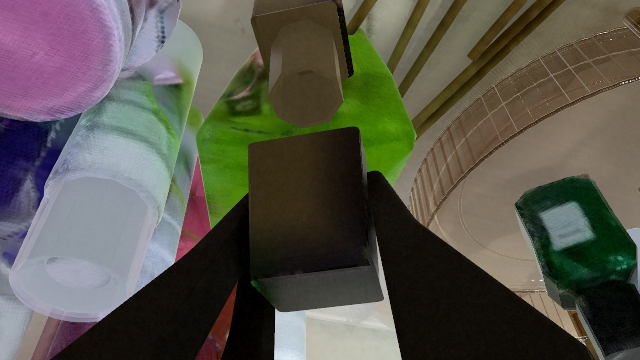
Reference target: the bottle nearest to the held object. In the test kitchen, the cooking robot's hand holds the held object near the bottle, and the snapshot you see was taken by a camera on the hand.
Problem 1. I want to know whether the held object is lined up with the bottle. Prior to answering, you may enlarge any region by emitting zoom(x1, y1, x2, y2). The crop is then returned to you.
zoom(190, 10, 540, 360)
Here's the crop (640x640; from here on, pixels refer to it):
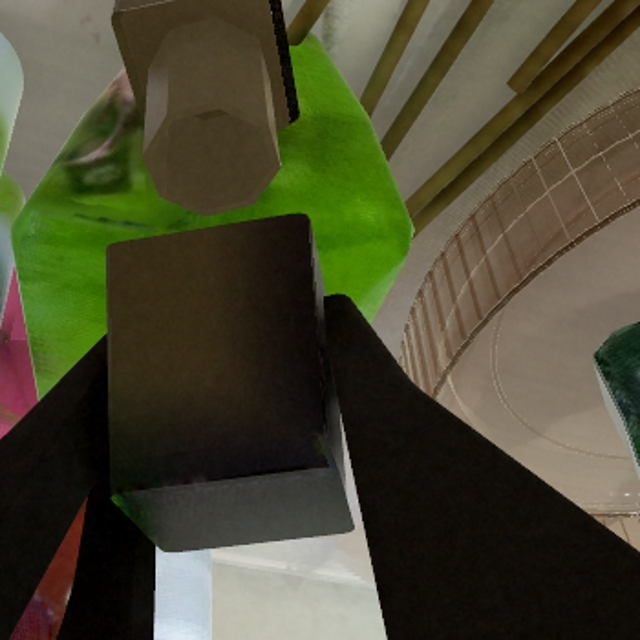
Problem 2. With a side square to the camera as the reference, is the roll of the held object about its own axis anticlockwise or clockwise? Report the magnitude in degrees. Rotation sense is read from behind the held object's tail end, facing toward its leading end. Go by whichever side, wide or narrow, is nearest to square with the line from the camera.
anticlockwise, 10 deg
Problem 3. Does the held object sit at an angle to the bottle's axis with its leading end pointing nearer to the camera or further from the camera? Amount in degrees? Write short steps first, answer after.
If it were straight, the held object would be seen about 43° from end-on
It's seen about 58° from end-on
Its tail end leans 58 - 43 = 15° further from the camera, so its leading end points nearer to the camera
Answer: nearer, 15 deg
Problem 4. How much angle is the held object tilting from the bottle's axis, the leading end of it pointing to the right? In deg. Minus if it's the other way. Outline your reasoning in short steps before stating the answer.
Leading end at (227, 289)
30 mm back along its center line: (239, 488)
If it were straight, that would be at (235, 458)
The difference has a component of 3.9 px to the right
At about 8.09 px/mm, that's 3.9 / 8.09 = 0.5 mm
Its tail end leans asin(0.5 / 30) = 1° that way, so its leading end points to the left
Answer: -1
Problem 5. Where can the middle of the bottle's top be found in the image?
(212, 161)
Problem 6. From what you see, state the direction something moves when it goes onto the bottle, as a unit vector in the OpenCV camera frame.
[-0.04, -0.69, 0.72]
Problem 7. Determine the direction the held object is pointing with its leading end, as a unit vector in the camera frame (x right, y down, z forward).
[-0.06, -0.86, 0.51]
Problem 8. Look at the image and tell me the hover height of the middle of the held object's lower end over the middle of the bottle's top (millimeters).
31.9 mm
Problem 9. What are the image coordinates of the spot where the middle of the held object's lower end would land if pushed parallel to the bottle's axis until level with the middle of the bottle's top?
(221, 162)
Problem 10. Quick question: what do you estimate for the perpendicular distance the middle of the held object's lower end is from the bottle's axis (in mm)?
1.6 mm
